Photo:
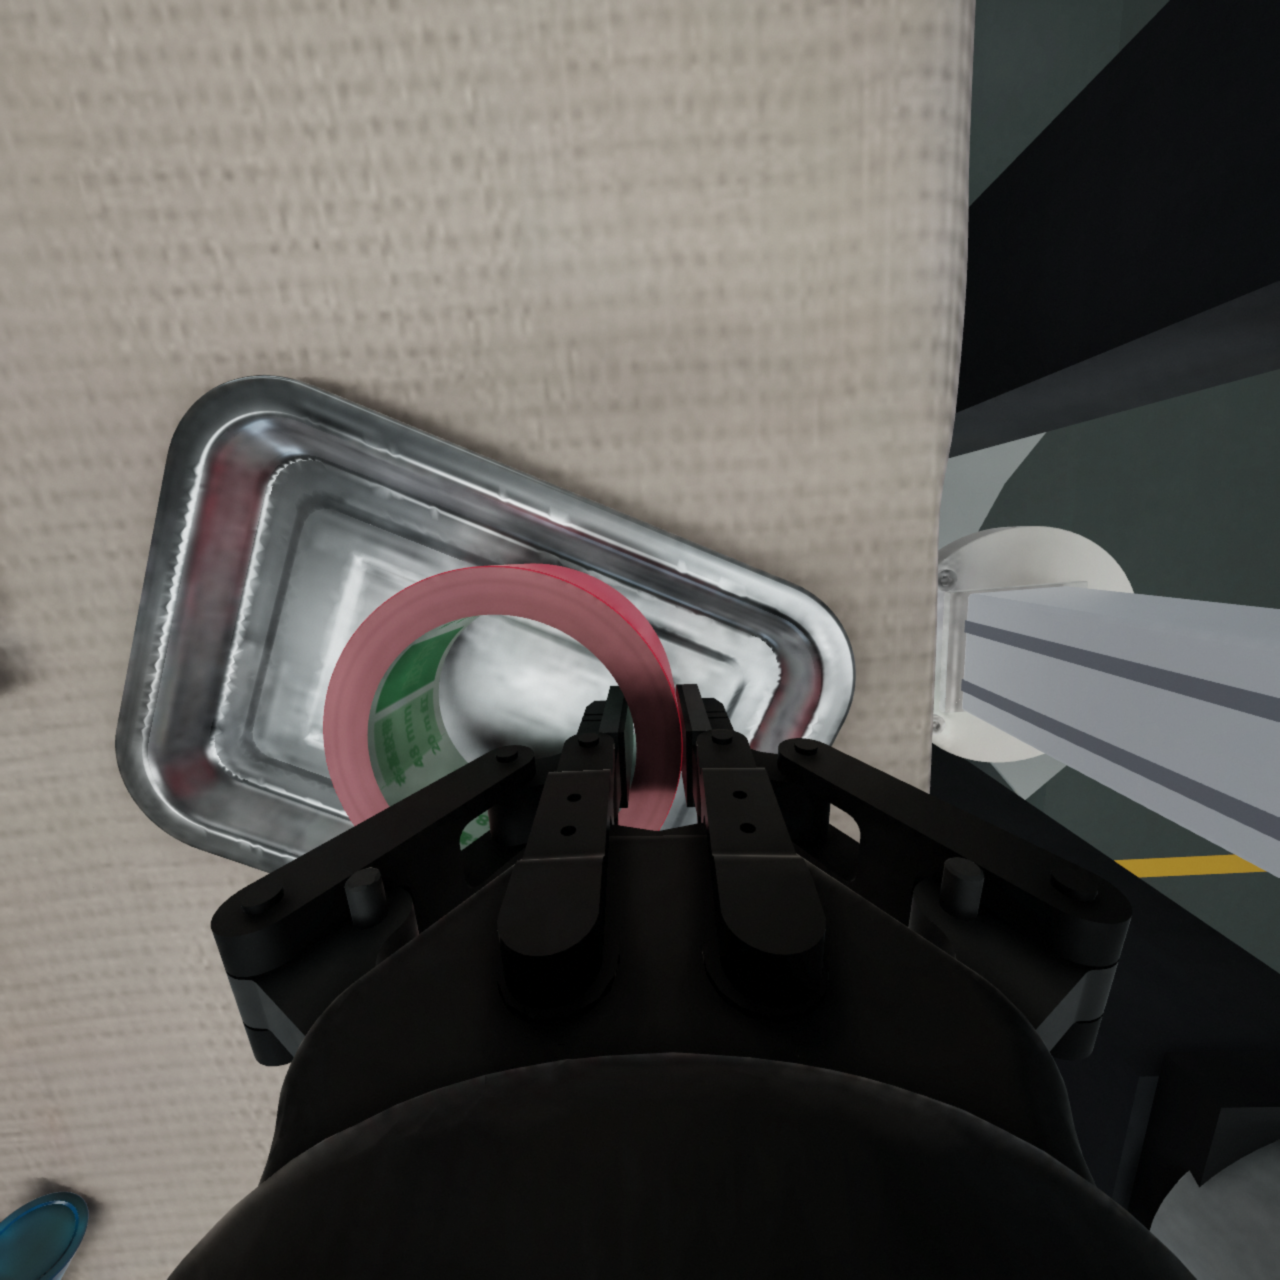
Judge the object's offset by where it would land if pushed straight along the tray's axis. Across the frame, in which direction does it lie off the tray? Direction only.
right
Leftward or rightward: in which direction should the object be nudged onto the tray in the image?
Leftward
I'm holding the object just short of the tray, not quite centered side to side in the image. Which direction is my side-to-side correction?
Leftward.
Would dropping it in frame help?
Yes
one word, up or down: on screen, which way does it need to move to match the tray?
down
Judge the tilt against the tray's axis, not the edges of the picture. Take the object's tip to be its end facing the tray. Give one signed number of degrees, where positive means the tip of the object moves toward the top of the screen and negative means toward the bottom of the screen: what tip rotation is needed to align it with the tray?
2
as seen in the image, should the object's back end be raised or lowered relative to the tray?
it should be lowered.
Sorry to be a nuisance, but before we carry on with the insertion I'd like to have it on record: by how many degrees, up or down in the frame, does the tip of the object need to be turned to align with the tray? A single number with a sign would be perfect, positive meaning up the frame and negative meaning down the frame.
+2°
